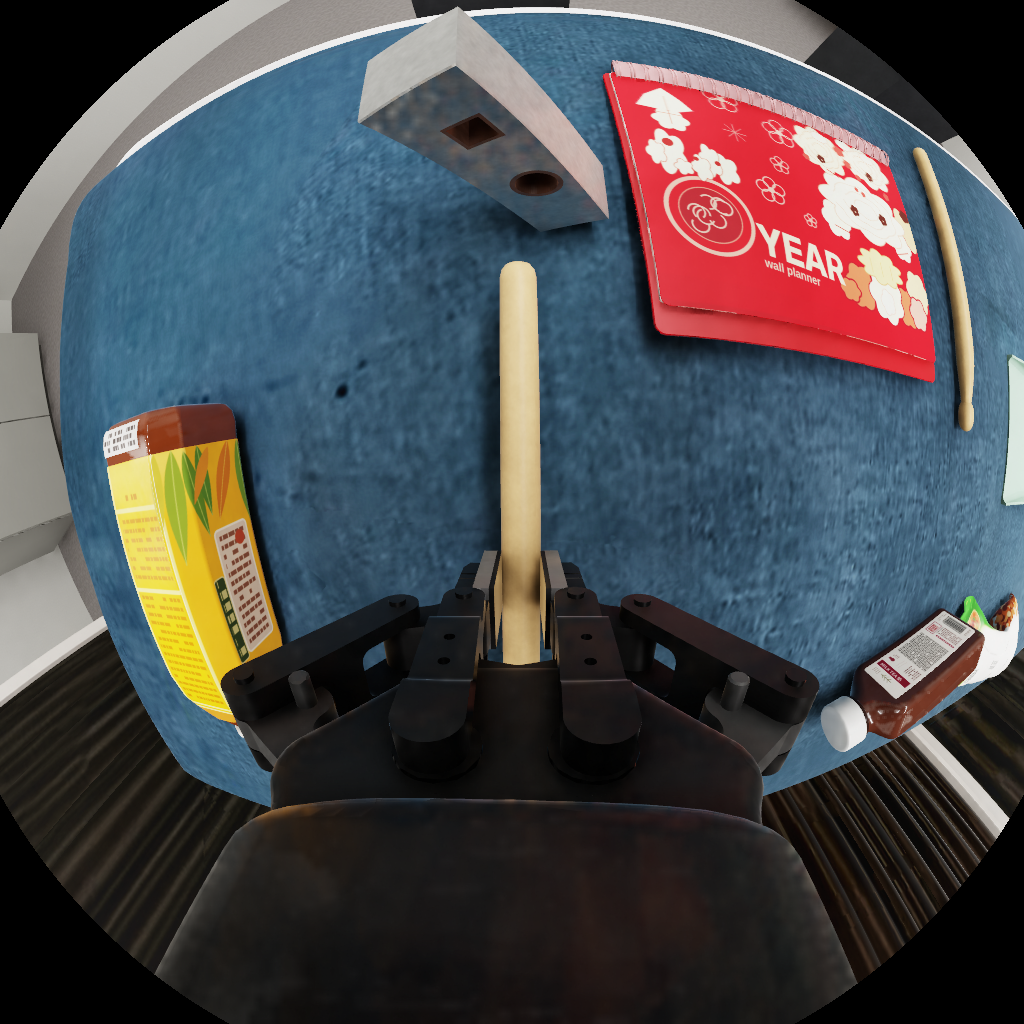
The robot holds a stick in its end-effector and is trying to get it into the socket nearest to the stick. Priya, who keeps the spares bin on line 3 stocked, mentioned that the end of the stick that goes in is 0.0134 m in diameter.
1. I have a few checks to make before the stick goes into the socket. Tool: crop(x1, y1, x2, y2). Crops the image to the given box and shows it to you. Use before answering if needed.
crop(380, 90, 680, 390)
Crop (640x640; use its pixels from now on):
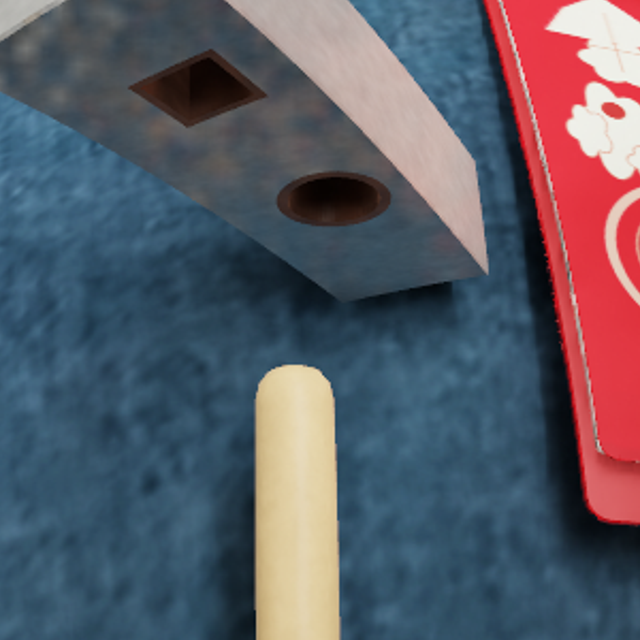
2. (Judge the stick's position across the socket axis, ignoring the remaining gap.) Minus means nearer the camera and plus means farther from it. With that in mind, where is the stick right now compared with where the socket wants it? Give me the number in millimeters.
+8.2 mm
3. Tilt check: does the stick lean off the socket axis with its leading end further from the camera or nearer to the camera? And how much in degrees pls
0 degrees
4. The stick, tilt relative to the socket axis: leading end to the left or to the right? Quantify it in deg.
right, 1 degree
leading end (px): [294, 369]
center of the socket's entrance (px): [333, 200]
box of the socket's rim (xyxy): [287, 177, 380, 221]
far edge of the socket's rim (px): [334, 221]
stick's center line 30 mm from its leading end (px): [296, 533]
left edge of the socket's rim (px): [287, 202]
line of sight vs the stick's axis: 68 degrees
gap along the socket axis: 30.1 mm
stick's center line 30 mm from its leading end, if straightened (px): [301, 533]
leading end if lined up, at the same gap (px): [343, 349]
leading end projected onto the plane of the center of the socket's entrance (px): [286, 224]
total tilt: 2 degrees
